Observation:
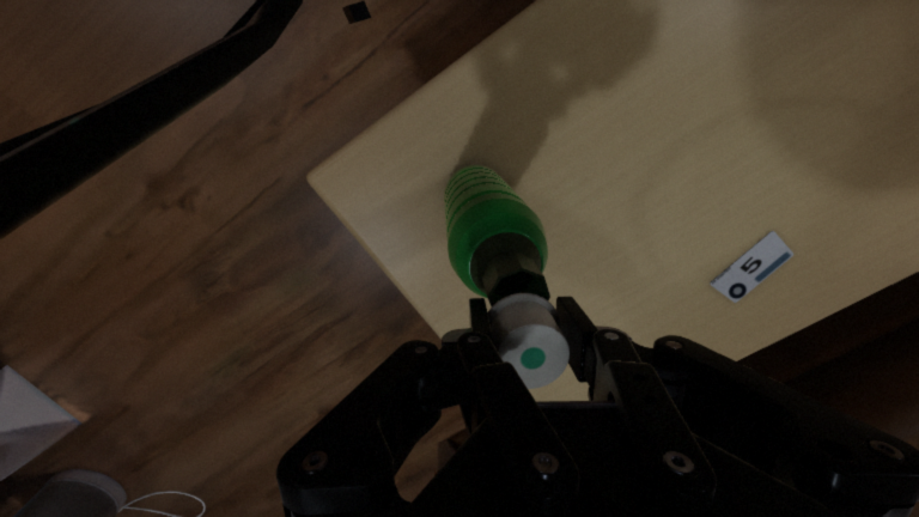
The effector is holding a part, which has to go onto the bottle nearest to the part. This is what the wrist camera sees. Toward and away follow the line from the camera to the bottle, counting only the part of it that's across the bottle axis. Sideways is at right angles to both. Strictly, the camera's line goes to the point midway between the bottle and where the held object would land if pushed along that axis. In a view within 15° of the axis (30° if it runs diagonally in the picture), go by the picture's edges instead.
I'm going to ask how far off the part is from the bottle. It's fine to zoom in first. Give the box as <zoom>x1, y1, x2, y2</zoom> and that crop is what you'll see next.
<zoom>400, 230, 590, 420</zoom>
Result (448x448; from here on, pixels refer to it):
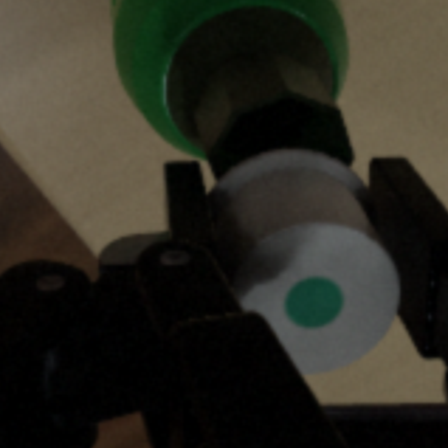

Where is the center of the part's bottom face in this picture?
(285, 231)

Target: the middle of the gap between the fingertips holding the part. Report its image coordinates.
(281, 203)

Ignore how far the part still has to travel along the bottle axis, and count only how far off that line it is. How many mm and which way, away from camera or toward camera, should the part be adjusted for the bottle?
12.3 mm toward the camera.

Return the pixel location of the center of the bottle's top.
(281, 158)

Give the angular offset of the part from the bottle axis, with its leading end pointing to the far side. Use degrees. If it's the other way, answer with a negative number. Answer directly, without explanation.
4.4

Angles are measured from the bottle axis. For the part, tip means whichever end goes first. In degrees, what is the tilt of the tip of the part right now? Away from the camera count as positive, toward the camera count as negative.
+4.4°

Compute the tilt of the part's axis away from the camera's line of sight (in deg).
32.3°

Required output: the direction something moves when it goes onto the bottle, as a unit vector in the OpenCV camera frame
[-0.06, -0.39, 0.92]

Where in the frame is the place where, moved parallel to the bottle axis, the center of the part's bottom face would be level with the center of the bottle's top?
(278, 215)

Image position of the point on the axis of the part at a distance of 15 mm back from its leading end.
(303, 274)

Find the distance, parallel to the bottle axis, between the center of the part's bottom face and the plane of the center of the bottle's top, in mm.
5.6 mm

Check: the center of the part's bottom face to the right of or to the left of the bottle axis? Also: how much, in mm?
left, 4.9 mm

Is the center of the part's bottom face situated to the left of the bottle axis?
yes

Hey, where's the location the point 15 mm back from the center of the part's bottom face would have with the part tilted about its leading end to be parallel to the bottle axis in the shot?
(304, 280)
